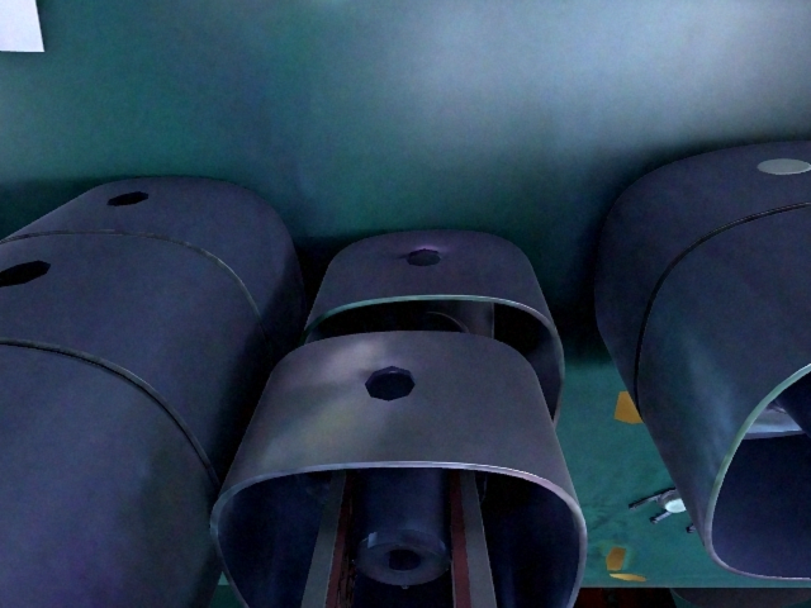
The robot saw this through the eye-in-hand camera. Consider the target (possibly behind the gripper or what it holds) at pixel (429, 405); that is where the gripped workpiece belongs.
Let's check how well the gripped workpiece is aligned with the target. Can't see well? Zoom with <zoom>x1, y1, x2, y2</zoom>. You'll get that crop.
<zoom>60, 108, 560, 608</zoom>
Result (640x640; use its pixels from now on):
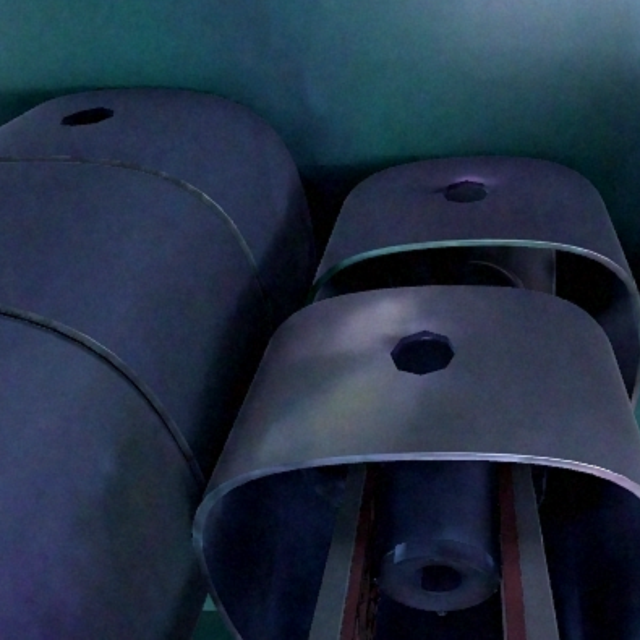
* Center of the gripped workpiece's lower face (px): (443, 421)
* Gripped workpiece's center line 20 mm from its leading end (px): (440, 495)
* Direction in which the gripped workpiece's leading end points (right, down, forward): [0.03, -0.53, 0.84]
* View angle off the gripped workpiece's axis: 48°
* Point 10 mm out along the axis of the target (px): (473, 412)
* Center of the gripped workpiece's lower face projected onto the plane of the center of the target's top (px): (444, 394)
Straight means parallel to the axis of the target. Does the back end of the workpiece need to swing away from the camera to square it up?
Yes
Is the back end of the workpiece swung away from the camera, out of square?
No
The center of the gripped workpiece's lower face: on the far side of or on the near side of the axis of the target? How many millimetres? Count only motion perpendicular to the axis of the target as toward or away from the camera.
5.3 mm to the far side
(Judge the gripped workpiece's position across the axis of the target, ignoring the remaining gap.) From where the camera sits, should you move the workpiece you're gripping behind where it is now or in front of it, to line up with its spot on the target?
In front
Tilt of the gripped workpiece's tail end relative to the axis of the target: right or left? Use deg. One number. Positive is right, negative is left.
+1
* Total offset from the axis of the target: 8.9 mm
